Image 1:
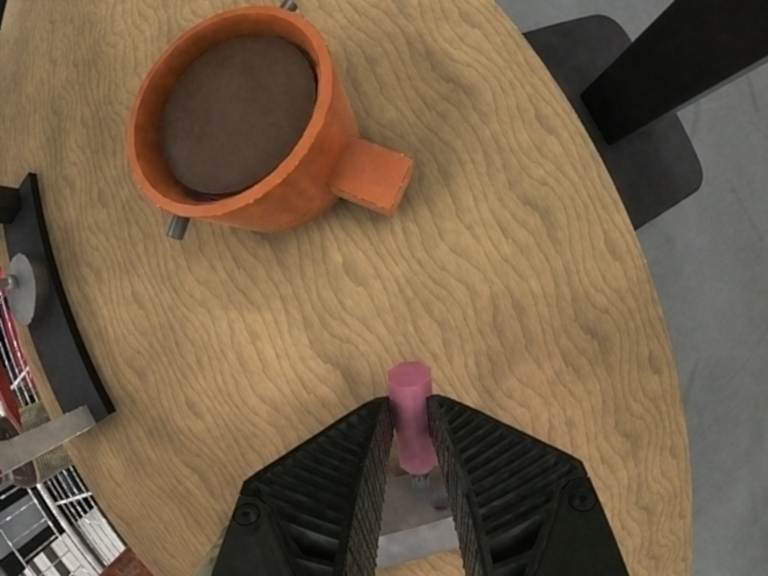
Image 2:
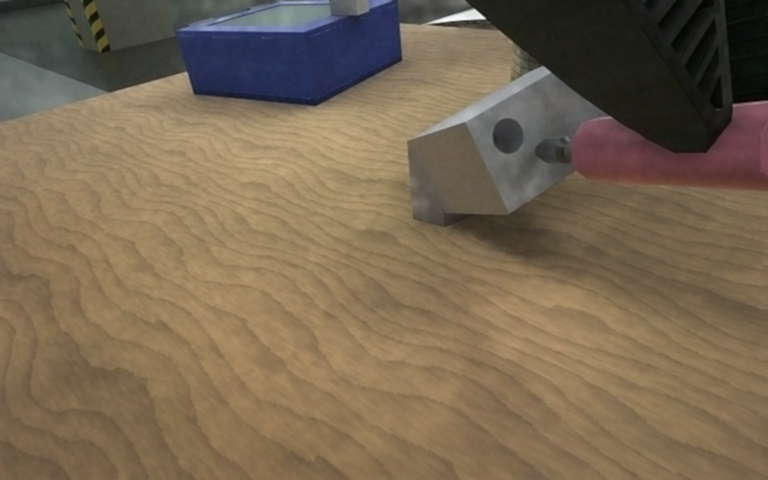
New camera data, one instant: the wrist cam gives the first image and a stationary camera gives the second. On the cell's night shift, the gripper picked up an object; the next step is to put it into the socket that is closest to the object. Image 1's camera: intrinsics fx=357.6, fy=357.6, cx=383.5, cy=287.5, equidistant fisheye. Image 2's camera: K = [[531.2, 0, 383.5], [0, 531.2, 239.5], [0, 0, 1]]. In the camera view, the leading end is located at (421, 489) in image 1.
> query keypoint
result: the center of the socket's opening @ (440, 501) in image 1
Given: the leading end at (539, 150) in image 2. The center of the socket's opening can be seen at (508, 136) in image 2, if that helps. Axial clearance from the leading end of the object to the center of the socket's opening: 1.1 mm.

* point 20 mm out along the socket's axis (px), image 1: (440, 473)
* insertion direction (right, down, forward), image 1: [0.12, 0.88, 0.47]
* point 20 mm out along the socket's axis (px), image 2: (562, 123)
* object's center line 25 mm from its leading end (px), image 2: (620, 148)
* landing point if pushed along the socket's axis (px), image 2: (537, 151)
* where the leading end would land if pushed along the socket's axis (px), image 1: (421, 491)
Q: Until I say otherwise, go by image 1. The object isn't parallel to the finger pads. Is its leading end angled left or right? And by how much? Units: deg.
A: 0°
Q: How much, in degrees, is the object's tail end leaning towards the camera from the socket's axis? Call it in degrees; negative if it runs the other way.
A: -5
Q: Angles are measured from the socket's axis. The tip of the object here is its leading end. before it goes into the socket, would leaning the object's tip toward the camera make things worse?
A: yes
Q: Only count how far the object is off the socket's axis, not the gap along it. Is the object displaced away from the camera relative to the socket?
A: Yes
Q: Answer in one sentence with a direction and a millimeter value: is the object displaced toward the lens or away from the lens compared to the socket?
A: It is displaced 5.0 mm away from the lens.
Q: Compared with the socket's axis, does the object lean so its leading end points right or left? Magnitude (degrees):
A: 1° right
